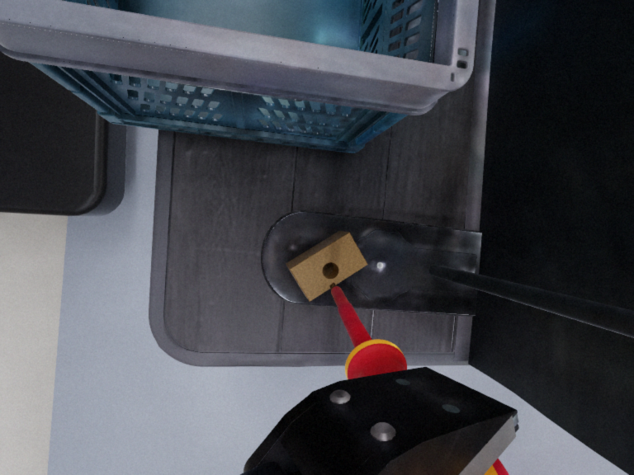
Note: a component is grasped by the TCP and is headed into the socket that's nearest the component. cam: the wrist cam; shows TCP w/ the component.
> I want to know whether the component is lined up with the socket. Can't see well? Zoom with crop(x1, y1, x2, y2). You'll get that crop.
crop(280, 240, 380, 340)
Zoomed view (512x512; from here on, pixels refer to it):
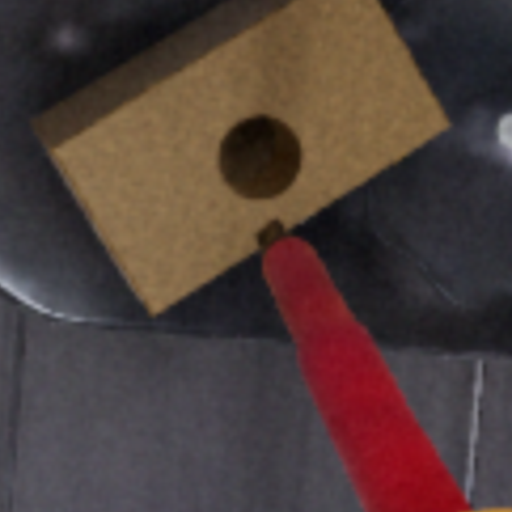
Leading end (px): (269, 226)
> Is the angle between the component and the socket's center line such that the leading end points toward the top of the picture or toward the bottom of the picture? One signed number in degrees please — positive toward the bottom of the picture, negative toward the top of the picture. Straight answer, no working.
-8
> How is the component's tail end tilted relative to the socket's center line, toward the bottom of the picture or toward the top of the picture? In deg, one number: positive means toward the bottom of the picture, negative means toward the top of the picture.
8
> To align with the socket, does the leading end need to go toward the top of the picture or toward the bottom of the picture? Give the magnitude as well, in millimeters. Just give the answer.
Up, 9.0 mm
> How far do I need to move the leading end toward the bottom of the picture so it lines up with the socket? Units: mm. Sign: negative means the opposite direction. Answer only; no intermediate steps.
-9.0
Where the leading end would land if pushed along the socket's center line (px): (259, 218)
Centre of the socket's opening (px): (260, 157)
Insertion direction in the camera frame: [-0.19, -0.05, 0.98]
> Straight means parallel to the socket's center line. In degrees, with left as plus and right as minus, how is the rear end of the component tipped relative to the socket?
+4°
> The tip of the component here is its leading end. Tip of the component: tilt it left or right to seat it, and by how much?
Left by 4°
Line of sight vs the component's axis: 21°
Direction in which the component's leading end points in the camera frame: [-0.12, -0.19, 0.97]
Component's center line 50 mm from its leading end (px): (339, 366)
